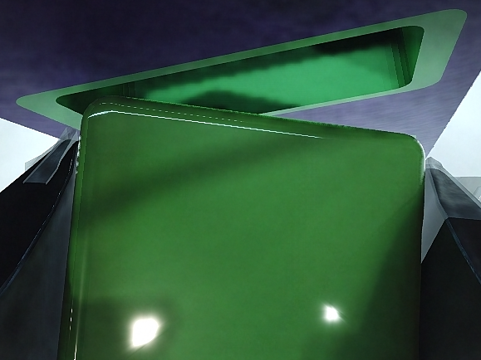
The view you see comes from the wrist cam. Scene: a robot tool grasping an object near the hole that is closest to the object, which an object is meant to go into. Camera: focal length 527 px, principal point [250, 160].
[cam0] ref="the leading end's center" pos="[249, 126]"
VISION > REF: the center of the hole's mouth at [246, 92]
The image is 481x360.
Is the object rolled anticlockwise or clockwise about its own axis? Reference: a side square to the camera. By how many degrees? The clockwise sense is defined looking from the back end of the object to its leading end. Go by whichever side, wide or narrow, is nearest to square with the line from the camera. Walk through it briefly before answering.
Across its leading end, its midline runs from [87, 106] to [384, 143]
Square to the camera, that would run from [93, 116] to [404, 136]
So it's rolled about 18° clockwise
Answer: Clockwise, 18 degrees

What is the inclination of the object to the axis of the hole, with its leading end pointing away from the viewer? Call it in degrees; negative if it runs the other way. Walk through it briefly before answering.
If it were straight, the object would be seen about 75° from end-on
It's seen about 80° from end-on
Its back end leans 80 - 75 = 5° away from the viewer, so its leading end points toward the viewer
Answer: -5

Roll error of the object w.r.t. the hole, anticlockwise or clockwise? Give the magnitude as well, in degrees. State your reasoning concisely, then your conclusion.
Across its leading end, its midline runs from [87, 106] to [384, 143]
Matched to the hole, that would run from [107, 122] to [411, 130]
So it's rolled about 31° clockwise
Answer: Clockwise, 31 degrees

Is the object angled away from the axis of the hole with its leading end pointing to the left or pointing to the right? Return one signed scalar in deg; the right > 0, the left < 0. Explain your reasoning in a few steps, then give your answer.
Leading end at [249, 126]
30 mm back along its center line: [234, 350]
If it were straight, that would be at [278, 353]
The difference has a component of 43.5 px to the left
At about 7.73 px/mm, that's 43.5 / 7.73 = 5.6 mm
Its back end leans asin(5.6 / 30) = 11° that way, so its leading end points to the right
Answer: 11

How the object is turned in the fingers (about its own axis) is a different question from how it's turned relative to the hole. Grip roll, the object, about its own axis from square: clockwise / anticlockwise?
Clockwise
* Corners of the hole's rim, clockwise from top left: [47, 98], [426, 22], [410, 86], [130, 137]
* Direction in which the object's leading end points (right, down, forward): [0.07, -0.99, 0.11]
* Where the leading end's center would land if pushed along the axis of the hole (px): [245, 93]
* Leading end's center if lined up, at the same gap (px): [250, 125]
